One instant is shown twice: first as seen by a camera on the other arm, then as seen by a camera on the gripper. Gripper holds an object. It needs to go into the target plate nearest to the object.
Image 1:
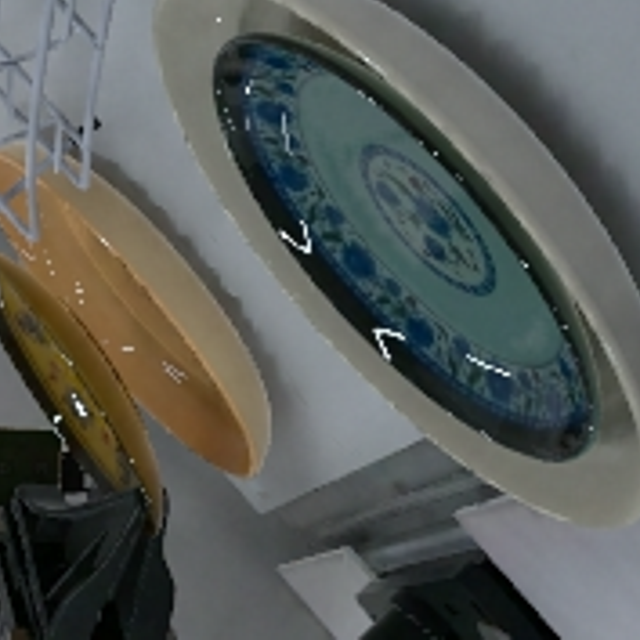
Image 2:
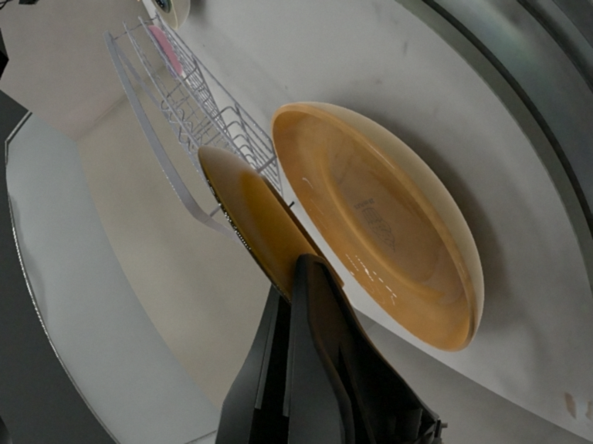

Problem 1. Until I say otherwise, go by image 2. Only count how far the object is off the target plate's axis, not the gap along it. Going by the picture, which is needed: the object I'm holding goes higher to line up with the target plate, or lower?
lower
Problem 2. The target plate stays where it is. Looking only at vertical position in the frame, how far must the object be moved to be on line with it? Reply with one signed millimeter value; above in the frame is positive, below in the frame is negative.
-26 mm
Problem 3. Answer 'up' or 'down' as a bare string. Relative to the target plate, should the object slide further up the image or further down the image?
down
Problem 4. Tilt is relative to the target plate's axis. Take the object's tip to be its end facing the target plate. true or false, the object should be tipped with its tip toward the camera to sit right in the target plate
false
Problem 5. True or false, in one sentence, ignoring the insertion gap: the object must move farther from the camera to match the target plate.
True, it must move farther from the camera.
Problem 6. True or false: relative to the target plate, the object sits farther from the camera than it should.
False
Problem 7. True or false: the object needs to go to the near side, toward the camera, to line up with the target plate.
False
